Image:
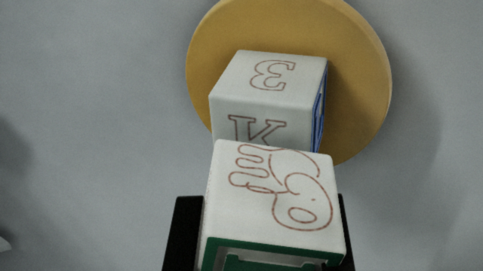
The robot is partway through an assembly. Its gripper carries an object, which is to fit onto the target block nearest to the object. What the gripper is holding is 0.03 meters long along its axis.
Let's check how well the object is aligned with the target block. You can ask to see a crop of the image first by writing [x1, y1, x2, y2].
[150, 11, 410, 271]
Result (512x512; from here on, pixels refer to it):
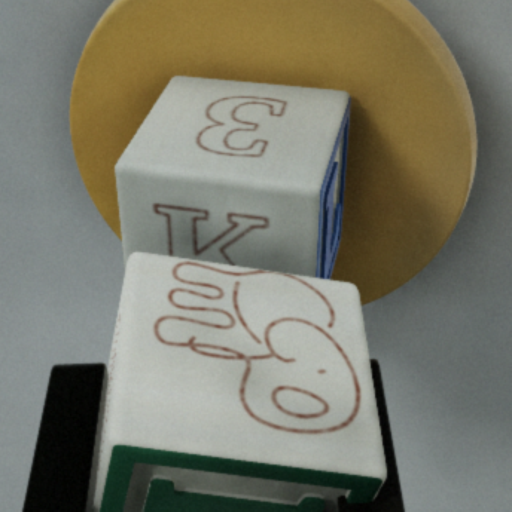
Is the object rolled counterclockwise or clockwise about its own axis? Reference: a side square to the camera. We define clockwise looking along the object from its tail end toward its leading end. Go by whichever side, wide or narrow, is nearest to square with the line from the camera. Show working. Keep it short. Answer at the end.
Across its leading end, its midline runs from (115, 325) to (328, 355)
Square to the camera, that would run from (114, 340) to (332, 341)
So it's rolled about 11° clockwise
Answer: Clockwise
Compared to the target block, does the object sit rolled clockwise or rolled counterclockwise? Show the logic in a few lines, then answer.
Across its leading end, its midline runs from (115, 325) to (328, 355)
Matched to the target block, that would run from (114, 342) to (332, 339)
So it's rolled about 13° clockwise
Answer: Clockwise
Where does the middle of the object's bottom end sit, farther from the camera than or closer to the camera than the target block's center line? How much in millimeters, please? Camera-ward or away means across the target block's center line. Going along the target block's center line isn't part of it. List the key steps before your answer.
Leading end at (222, 340), target block at (215, 261)
Gap along the axis ≈ 13.7 mm
Pushed straight on, it lands at (245, 281)
Its miss has a component of 7.1 px farther from the camera
Scale that way ≈ 5.08 px/mm
Offset = 7.1 / 5.08 = 1.4 mm
Answer: Farther, 1.4 mm
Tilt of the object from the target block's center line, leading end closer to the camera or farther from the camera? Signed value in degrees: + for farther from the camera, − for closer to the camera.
-1
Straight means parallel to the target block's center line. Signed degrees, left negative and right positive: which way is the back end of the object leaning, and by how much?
+15°
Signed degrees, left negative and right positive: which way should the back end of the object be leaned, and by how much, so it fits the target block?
-15°
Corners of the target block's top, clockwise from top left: (110, 163), (321, 188), (312, 352), (127, 322)
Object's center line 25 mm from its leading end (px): (223, 495)
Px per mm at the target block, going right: 6.7
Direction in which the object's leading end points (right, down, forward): [0.03, -0.66, 0.75]
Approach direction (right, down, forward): [0.28, -0.58, 0.77]
